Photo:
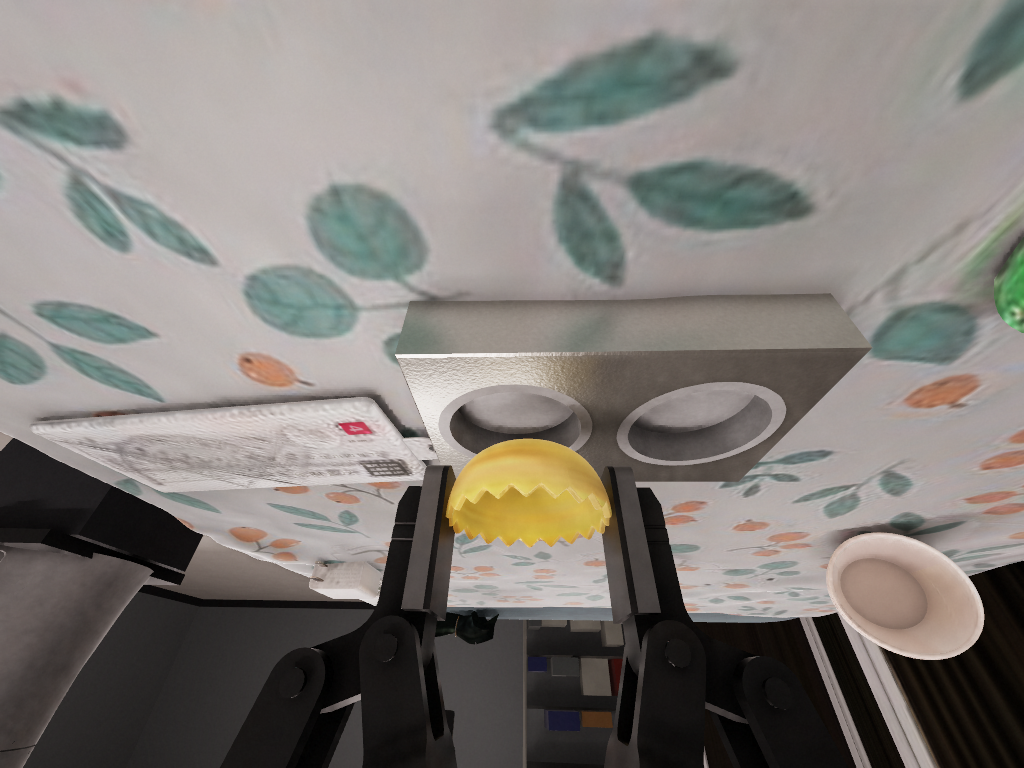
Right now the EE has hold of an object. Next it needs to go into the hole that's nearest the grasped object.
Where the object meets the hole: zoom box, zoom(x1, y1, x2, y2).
zoom(390, 250, 680, 540)
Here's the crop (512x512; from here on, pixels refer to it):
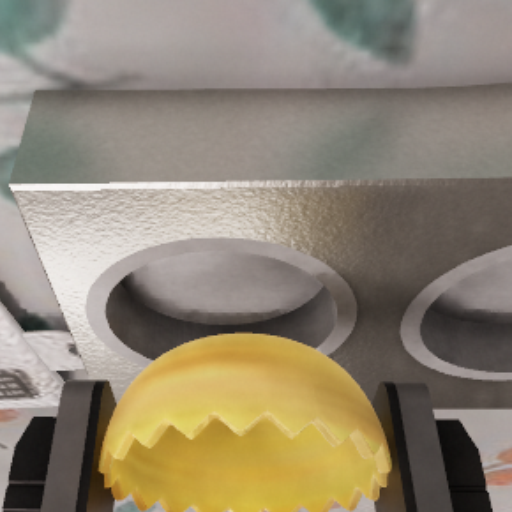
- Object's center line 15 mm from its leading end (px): (243, 447)
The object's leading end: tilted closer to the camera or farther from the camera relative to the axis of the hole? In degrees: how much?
1° closer
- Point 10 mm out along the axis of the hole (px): (220, 364)
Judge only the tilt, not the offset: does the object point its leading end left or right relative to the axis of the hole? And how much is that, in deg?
0°
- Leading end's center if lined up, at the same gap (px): (219, 387)
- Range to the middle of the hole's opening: 14.0 cm
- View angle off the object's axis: 63°
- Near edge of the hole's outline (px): (219, 250)
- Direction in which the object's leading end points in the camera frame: [0.02, -0.79, 0.61]
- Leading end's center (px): (243, 365)
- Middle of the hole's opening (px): (220, 320)
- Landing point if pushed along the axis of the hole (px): (242, 296)
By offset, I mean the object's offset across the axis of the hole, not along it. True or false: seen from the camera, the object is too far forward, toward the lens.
True
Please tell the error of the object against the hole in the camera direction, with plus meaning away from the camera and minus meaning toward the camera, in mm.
-8.9 mm
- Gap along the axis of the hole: 14.9 mm
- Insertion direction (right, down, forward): [0.02, -0.79, 0.62]
